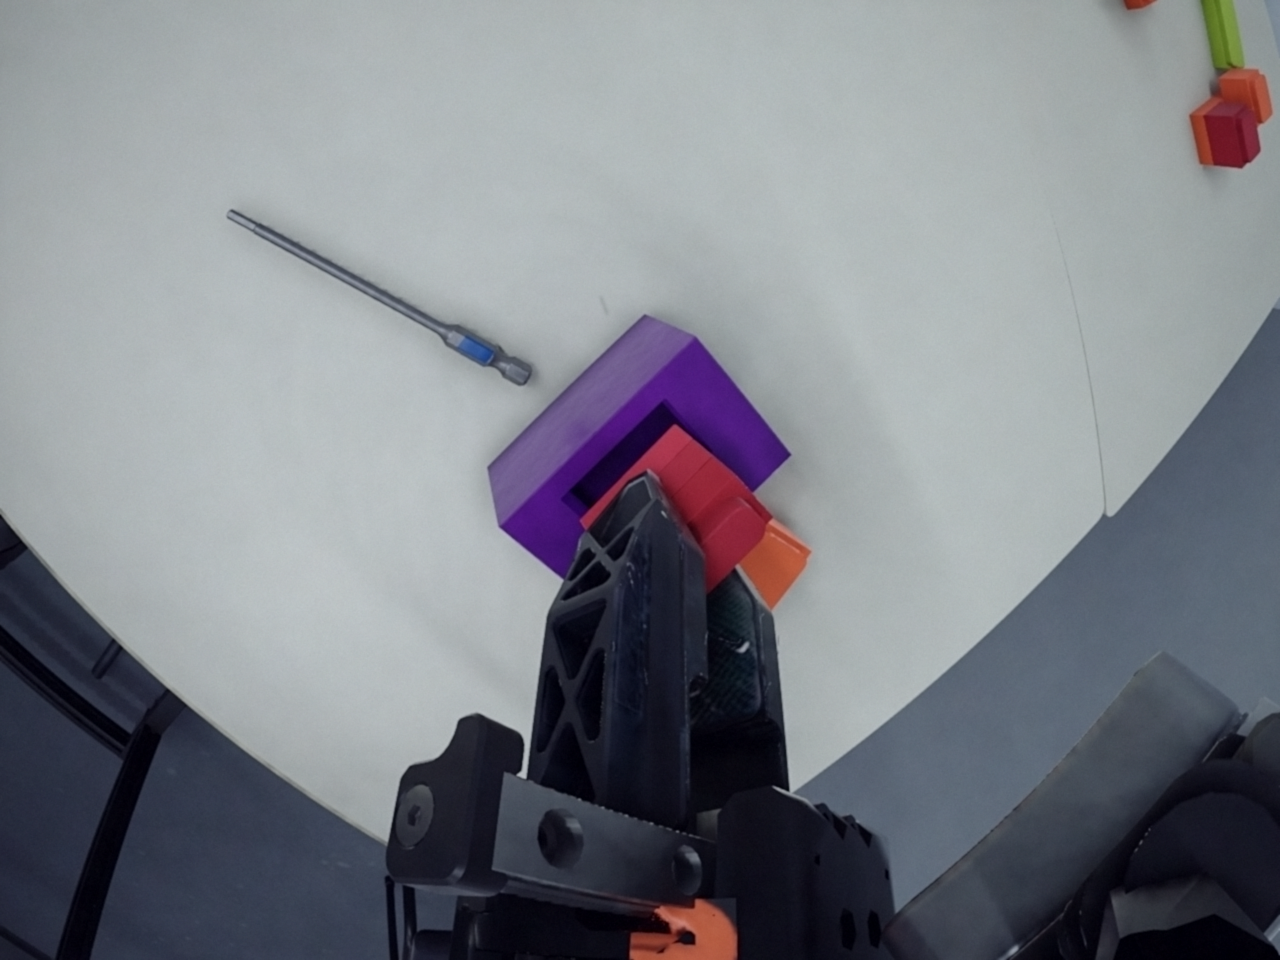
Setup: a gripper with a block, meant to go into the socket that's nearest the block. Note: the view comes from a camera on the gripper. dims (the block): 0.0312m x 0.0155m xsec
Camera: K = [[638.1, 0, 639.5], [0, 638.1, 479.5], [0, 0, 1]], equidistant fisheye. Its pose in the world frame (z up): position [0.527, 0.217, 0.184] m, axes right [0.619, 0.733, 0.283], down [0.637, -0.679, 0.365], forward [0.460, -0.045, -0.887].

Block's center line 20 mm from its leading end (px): (682, 531)
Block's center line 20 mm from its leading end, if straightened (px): (675, 527)
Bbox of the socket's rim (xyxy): [559, 397, 713, 546]
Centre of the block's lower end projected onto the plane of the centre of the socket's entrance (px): (636, 476)
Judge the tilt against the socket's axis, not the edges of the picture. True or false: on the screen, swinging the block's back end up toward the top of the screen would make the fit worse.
False
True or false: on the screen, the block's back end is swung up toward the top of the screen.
False
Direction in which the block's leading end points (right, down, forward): [-0.36, -0.41, 0.83]
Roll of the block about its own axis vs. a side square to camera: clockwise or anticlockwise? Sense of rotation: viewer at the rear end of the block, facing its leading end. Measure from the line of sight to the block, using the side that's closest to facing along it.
Anticlockwise
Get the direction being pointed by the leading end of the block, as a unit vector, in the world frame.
[-0.10, -0.02, -0.99]
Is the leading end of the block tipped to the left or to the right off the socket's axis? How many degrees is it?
Left, 5°
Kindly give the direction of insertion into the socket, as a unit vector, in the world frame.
[0.00, 0.00, -1.00]
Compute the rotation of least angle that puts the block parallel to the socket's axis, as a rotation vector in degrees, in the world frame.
[1, -6, 0]
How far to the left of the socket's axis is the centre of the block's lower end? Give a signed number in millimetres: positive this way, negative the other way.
0.5
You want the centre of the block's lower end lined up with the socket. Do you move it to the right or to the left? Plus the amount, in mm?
Right, 0.5 mm
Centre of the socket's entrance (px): (638, 474)
